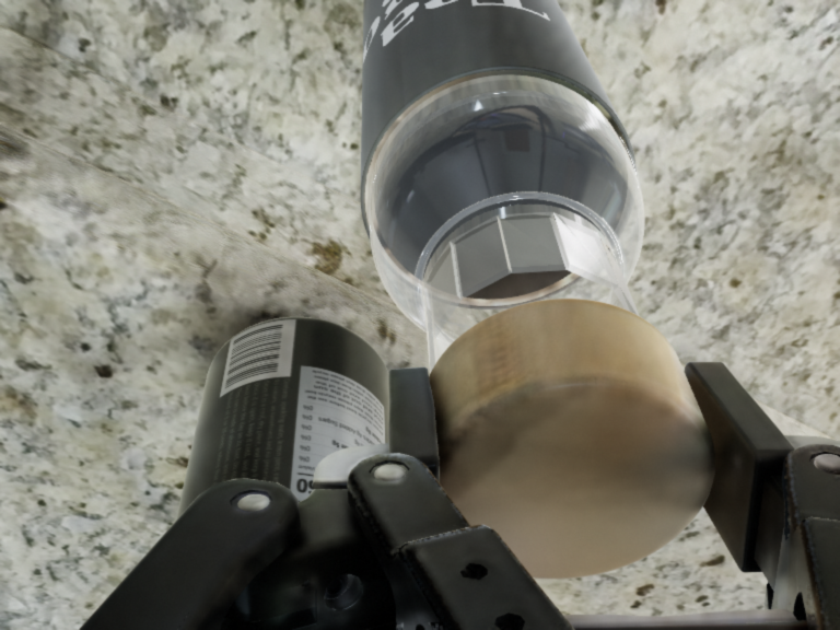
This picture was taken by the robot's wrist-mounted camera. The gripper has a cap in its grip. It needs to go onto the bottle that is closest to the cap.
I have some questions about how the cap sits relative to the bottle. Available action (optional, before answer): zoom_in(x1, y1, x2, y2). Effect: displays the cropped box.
zoom_in(310, 140, 720, 550)
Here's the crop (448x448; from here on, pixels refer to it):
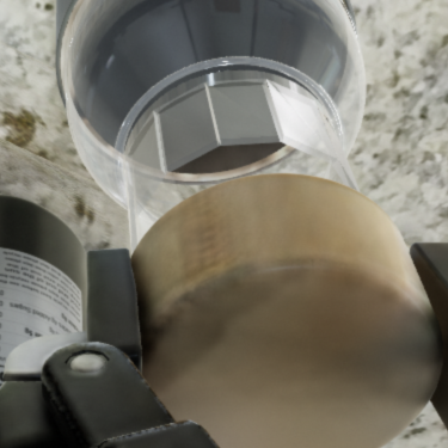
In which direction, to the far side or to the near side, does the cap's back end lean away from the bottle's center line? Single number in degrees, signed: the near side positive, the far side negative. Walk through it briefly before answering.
Leading end at (264, 287)
20 mm back along its center line: (283, 371)
If it were straight, that would be at (286, 373)
The difference has a component of 2.2 px to the near side
At about 4.19 px/mm, that's 2.2 / 4.19 = 0.5 mm
Its back end leans asin(0.5 / 20) = 1° that way, so its leading end points to the far side
=> +1
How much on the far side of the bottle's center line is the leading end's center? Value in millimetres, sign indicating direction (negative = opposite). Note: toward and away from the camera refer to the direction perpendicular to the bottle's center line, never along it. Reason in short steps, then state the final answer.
Leading end at (264, 287), bottle at (245, 233)
Gap along the axis ≈ 12.7 mm
Pushed straight on, it lands at (252, 240)
Its miss has a component of 8.6 px to the far side
Scale that way ≈ 4.05 px/mm
Offset = 8.6 / 4.05 = 2.1 mm
=> +2.1
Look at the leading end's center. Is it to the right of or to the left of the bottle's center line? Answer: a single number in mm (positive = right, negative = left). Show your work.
Leading end at (264, 287), bottle at (245, 233)
Gap along the axis ≈ 12.7 mm
Pushed straight on, it lands at (252, 240)
Its miss has a component of 5.3 px right
Scale that way ≈ 5.41 px/mm
Offset = 5.3 / 5.41 = 1.0 mm
=> +1.0
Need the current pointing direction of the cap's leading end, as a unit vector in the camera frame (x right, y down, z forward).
[-0.03, -0.59, 0.81]
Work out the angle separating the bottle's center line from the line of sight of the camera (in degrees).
41
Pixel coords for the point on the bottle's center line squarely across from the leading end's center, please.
(257, 280)
